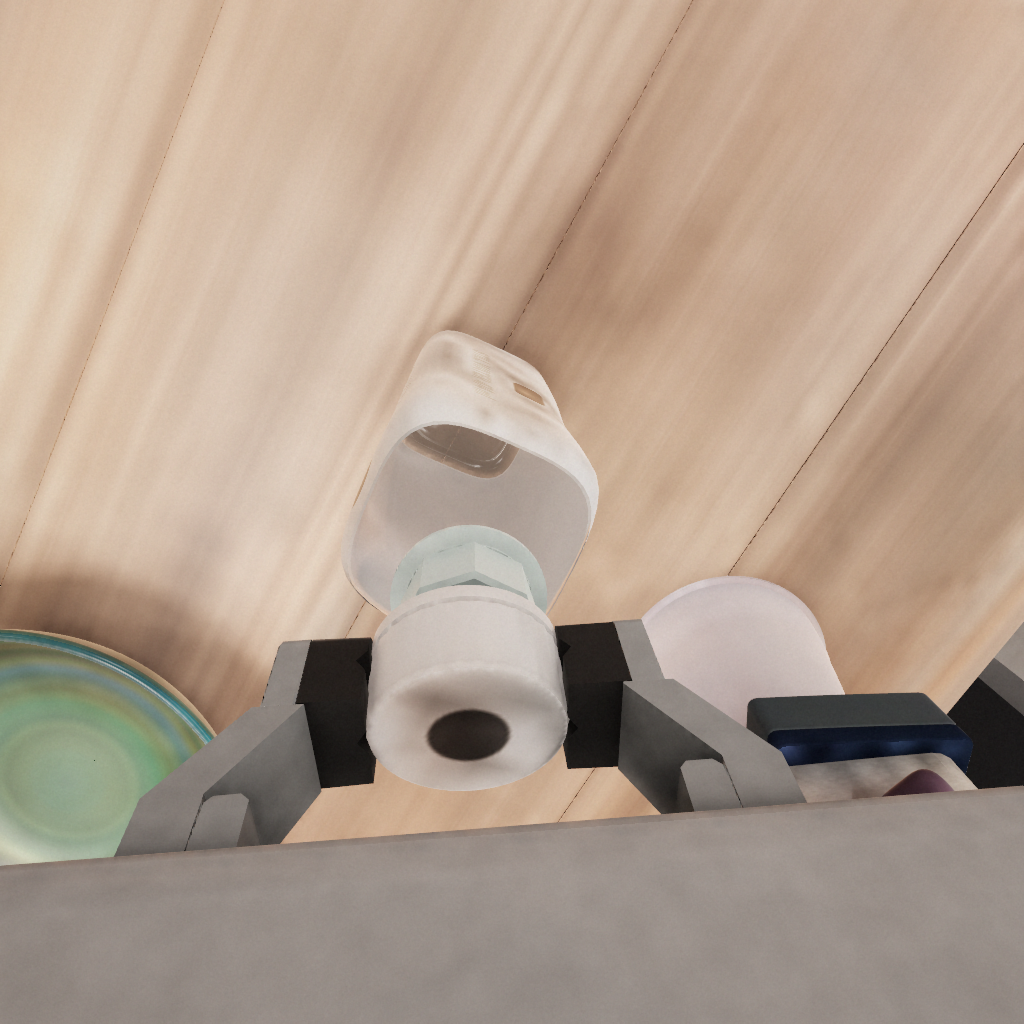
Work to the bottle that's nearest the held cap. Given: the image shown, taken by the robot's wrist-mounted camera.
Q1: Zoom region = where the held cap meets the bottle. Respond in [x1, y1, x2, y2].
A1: [320, 440, 650, 770]
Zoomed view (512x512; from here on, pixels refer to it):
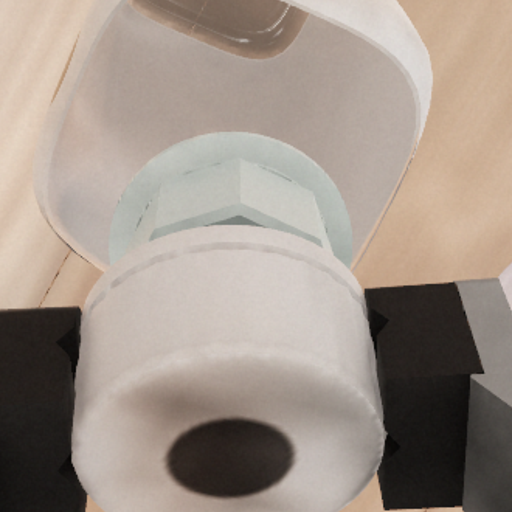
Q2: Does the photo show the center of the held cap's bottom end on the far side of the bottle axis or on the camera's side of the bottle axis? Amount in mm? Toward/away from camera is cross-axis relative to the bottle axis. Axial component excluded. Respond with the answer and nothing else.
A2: 0 mm
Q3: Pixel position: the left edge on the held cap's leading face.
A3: (80,331)
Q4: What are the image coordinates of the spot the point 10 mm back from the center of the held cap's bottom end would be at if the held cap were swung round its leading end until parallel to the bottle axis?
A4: (225,375)
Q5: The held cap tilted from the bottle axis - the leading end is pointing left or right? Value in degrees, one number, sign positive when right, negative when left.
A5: -2
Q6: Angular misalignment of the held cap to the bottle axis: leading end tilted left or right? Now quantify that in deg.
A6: 2° left
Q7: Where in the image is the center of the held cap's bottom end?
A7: (225,326)
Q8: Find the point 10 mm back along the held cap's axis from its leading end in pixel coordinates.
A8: (228,399)
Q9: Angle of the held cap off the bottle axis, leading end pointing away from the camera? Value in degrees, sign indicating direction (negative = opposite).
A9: -18
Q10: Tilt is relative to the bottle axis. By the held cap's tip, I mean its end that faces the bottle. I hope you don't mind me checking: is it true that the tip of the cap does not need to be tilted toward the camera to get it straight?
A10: Yes
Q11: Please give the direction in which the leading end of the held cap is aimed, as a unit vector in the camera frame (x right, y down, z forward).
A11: [-0.08, -0.61, 0.79]
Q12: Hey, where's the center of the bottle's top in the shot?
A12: (231,307)
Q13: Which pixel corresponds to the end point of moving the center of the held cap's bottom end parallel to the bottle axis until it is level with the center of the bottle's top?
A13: (225,304)
